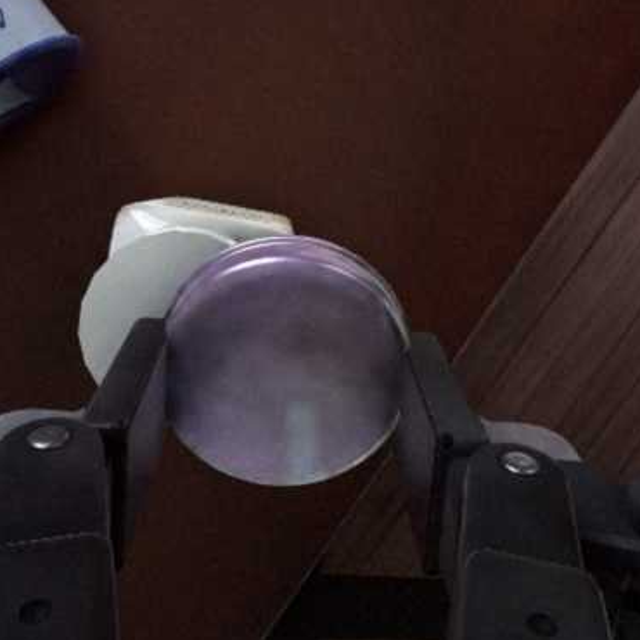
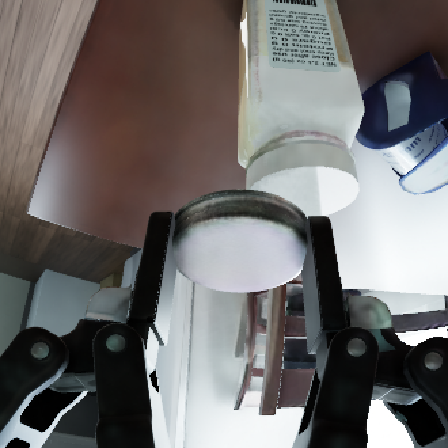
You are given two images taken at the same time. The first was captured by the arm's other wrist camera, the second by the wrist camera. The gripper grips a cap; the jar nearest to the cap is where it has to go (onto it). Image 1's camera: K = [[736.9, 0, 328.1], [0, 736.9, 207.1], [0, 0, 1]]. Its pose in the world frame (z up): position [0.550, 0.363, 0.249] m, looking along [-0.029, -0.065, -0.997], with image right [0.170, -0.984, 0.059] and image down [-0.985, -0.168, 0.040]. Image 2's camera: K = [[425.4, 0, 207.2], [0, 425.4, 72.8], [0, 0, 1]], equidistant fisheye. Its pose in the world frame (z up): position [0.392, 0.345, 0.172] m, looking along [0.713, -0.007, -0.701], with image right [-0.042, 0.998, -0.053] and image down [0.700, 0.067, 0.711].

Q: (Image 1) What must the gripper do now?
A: Tilt the cap's rear end 13° toward the top of the picture, pivoting on its leading end. Move the cap 21.0 mm to the left and 1.5 mm toward the top of the picture. Then push it straight on.
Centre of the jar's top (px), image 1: (178, 328)
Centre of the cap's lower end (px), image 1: (285, 350)
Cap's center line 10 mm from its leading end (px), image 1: (285, 377)
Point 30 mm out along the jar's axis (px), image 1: (150, 367)
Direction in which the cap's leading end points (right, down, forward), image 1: [-0.05, -0.26, 0.96]
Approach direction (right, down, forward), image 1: [-0.06, -0.04, 1.00]
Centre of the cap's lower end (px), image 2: (240, 233)
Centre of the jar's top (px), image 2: (303, 196)
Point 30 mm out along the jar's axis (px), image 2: (308, 281)
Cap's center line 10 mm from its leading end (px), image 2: (239, 259)
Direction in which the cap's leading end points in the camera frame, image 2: [0.08, -0.53, 0.84]
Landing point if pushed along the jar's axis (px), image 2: (240, 197)
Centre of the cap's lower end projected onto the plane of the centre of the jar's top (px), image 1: (285, 334)
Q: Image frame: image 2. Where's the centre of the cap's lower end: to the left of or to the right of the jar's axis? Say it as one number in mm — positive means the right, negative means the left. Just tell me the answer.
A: -21.0
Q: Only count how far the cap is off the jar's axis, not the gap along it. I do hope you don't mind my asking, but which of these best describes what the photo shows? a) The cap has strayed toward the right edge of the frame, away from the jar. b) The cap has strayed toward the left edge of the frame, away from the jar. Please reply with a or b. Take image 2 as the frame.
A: b
